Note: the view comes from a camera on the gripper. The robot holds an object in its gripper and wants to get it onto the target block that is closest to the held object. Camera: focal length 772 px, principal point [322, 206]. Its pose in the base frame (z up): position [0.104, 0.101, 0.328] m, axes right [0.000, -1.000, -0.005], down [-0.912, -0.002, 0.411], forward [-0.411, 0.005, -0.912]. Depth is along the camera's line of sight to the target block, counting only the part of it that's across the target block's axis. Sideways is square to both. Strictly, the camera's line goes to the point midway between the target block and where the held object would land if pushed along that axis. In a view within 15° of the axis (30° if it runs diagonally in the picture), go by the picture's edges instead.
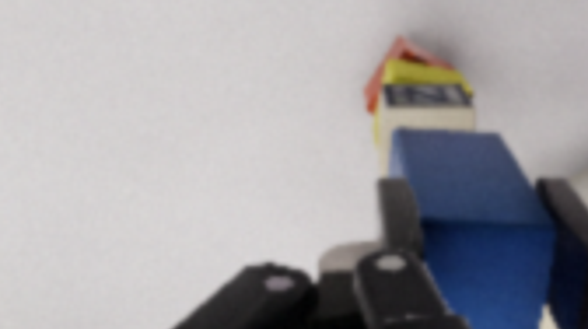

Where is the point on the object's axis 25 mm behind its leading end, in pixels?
[453, 218]

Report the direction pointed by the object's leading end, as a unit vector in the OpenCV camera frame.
[0.01, -0.41, 0.91]

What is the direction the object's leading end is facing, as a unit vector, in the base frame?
[0.00, 0.00, -1.00]

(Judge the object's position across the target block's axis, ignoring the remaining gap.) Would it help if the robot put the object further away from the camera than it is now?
Yes

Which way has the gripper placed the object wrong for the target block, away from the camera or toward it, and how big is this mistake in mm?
Toward the camera, 9.0 mm.

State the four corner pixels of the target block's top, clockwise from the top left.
[385, 105], [477, 106], [469, 190], [382, 190]

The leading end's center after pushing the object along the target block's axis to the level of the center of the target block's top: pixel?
[420, 124]

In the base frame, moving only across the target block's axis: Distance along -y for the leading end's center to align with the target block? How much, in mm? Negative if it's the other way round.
+3.1

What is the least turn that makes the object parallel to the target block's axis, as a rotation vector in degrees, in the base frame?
[0, 0, 0]

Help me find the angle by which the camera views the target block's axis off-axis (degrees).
21

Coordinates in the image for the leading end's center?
[440, 179]

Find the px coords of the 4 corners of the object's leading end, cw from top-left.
[391, 125], [502, 132], [485, 230], [381, 224]

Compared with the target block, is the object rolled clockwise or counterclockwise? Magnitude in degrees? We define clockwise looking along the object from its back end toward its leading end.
4° clockwise

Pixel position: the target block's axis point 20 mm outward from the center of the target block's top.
[436, 171]

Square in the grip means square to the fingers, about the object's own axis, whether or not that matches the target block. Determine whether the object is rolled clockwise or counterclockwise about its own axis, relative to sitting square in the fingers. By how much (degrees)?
4° clockwise

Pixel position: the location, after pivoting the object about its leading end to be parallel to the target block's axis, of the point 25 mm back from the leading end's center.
[453, 218]
